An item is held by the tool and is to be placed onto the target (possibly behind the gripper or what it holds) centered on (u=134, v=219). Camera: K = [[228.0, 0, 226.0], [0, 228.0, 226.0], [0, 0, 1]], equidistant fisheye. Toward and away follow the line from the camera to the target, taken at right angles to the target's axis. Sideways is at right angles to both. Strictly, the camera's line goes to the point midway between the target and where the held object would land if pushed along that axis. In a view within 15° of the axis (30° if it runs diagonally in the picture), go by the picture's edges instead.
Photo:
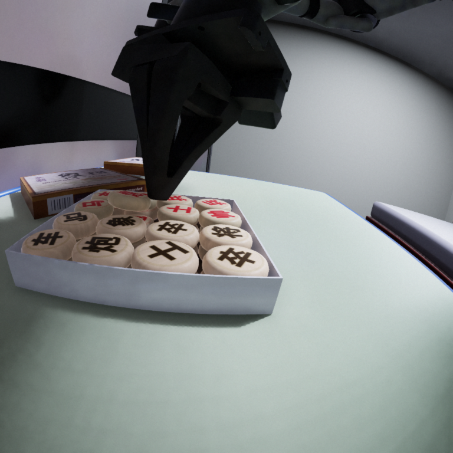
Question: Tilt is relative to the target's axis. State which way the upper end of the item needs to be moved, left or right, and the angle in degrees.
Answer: Left, 9 degrees

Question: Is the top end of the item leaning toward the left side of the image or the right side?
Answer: Right side

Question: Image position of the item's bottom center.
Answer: (128, 206)

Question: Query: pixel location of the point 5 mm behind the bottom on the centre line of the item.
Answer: (129, 198)

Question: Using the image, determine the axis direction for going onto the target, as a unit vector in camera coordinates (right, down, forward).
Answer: [-0.13, 0.93, 0.34]

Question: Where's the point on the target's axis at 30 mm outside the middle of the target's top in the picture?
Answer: (135, 171)

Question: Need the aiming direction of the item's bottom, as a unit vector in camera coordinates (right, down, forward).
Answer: [-0.25, 0.95, 0.20]

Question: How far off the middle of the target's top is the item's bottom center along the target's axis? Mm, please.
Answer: 8.8 mm

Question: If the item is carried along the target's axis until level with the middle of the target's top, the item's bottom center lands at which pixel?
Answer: (128, 220)

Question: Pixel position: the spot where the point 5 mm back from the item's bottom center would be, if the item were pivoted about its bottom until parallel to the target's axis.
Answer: (128, 198)

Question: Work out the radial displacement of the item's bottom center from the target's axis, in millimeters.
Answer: 4.2 mm
